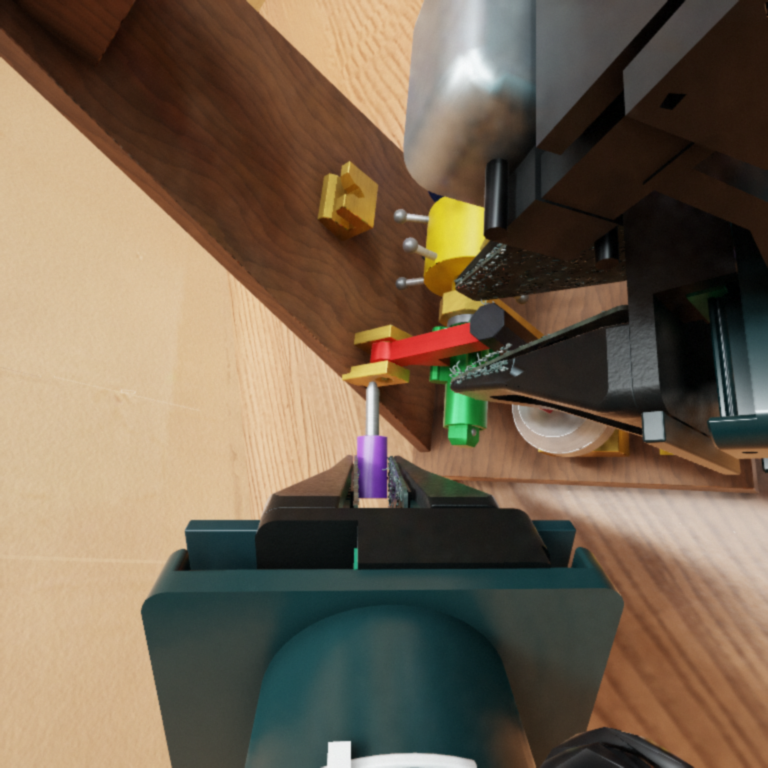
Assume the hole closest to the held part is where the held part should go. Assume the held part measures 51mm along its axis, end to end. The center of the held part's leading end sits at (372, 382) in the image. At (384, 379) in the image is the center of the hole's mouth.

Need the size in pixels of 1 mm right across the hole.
2.2

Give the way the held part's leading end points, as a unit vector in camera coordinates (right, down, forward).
[0.00, -0.97, 0.24]

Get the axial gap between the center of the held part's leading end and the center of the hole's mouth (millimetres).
1.4 mm

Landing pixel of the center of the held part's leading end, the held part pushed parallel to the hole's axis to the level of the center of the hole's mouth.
(373, 379)

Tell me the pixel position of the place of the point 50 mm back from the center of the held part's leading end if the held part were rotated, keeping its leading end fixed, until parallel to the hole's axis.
(361, 495)

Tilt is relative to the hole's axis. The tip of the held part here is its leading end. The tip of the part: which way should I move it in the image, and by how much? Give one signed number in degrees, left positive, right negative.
-5°

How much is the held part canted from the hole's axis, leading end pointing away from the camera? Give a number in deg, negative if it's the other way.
-1

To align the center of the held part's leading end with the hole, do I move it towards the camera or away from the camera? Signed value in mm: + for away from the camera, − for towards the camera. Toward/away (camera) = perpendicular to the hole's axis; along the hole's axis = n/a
-0.3
